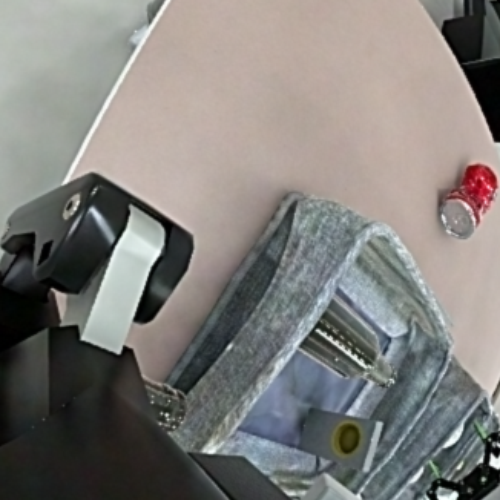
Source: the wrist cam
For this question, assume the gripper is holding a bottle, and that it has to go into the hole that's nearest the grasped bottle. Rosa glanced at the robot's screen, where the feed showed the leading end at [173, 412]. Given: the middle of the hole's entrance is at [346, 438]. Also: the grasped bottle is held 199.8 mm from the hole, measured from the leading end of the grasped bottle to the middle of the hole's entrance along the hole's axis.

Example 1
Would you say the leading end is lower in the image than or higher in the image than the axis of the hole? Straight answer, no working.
lower
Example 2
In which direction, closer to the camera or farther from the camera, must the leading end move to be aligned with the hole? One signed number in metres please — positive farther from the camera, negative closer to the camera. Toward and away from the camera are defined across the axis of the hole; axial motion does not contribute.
0.0002
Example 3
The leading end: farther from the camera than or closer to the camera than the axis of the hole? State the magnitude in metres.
closer, 0.0002 m
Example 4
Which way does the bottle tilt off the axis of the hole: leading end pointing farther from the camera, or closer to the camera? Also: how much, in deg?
Unclear from this view: probably between 7.0° closer and 22.0° farther. A closer look or another angle would help.
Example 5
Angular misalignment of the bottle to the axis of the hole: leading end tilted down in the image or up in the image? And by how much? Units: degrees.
Unclear from this view: somewhere between 20.0° up and 8.0° down. I'd look again from closer, or from another side.
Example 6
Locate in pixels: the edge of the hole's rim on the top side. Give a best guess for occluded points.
[350, 423]
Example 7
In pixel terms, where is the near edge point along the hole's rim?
[359, 440]
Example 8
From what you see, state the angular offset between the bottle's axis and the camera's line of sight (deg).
51.5°
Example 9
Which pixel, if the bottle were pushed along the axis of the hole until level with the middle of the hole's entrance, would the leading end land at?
[345, 446]
